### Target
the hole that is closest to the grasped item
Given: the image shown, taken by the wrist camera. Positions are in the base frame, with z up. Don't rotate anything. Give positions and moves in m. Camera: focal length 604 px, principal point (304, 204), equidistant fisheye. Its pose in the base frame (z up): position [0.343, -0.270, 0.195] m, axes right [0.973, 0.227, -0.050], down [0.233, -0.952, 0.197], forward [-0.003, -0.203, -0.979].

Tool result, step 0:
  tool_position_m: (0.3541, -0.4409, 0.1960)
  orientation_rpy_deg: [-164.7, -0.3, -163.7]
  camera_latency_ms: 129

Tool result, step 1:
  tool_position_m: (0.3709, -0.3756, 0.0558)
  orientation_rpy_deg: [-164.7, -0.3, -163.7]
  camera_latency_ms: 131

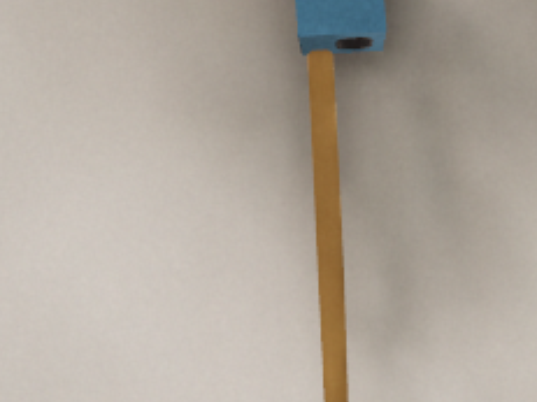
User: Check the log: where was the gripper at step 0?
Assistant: (0.3541, -0.4409, 0.1960)
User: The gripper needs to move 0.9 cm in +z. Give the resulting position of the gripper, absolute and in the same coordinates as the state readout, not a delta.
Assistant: (0.3709, -0.3756, 0.0648)
